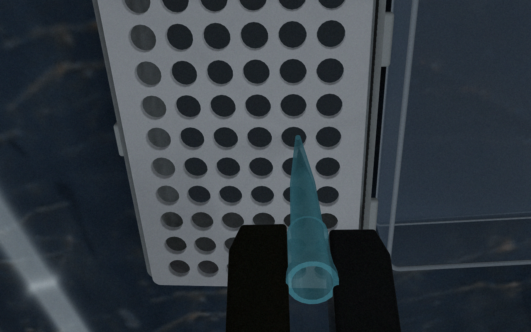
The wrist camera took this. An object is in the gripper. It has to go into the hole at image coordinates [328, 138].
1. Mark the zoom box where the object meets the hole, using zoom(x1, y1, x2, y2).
zoom(180, 80, 340, 240)
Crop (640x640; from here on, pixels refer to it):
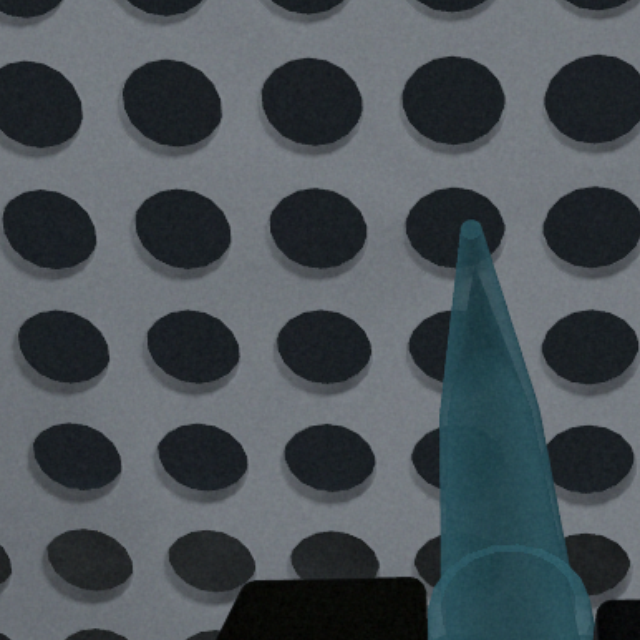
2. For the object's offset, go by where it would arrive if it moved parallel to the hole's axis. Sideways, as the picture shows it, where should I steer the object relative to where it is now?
Further right
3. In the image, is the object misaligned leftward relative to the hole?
Yes
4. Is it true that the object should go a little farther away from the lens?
Yes
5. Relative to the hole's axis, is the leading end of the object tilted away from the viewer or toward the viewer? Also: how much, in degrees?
away, 4°
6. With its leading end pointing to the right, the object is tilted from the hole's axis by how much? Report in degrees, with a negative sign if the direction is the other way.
-3
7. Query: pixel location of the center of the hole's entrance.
x=593, y=234
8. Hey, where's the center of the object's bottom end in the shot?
x=471, y=229
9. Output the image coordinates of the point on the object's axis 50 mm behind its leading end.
x=505, y=578
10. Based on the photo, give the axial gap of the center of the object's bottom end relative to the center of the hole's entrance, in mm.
1.6 mm
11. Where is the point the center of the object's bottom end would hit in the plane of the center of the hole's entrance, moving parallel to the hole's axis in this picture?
x=471, y=220
